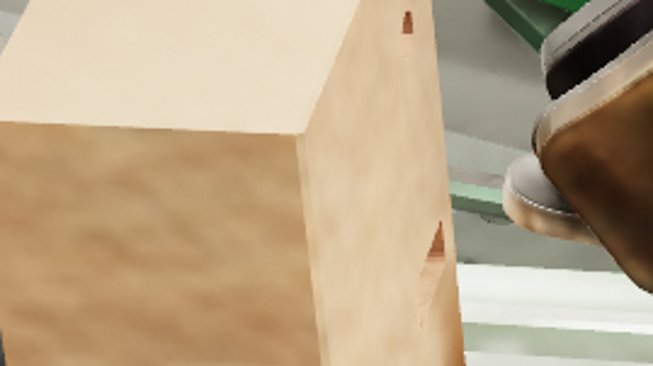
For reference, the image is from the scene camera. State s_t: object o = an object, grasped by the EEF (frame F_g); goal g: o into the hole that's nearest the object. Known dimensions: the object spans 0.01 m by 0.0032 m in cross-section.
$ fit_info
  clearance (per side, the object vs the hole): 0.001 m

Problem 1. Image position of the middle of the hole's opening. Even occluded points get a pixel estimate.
(431, 273)
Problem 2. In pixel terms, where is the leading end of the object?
(504, 187)
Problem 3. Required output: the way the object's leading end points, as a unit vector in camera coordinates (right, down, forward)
[-0.97, -0.18, -0.17]
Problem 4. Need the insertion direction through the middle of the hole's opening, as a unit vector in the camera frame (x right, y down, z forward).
[-0.99, -0.05, 0.16]
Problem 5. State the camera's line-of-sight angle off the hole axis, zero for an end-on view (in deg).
77.5°
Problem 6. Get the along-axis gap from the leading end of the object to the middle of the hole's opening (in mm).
7.2 mm
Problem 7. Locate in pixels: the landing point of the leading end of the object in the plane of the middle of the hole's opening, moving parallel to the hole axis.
(430, 183)
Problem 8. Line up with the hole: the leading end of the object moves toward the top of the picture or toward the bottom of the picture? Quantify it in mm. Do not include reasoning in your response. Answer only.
down, 8.6 mm
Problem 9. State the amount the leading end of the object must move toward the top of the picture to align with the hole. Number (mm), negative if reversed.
-8.6
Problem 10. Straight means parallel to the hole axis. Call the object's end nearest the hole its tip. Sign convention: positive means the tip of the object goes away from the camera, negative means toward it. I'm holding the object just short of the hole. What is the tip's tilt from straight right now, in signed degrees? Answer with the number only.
-19.2
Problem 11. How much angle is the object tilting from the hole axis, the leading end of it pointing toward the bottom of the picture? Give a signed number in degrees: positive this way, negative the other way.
-8.0
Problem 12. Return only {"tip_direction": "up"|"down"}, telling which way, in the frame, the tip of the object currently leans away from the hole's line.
{"tip_direction": "up"}
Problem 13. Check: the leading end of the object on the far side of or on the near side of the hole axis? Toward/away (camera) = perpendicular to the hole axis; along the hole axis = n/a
near side
